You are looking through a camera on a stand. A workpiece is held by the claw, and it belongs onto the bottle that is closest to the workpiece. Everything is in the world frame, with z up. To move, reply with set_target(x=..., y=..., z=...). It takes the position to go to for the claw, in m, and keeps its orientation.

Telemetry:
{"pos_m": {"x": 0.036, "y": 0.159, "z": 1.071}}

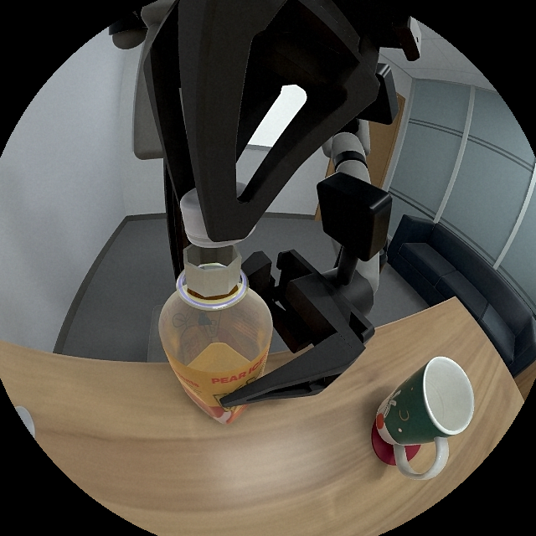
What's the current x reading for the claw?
0.036 m
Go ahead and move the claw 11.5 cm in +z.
set_target(x=0.036, y=0.159, z=1.186)
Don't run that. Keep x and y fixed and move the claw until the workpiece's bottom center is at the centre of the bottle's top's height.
set_target(x=0.036, y=0.159, z=1.065)
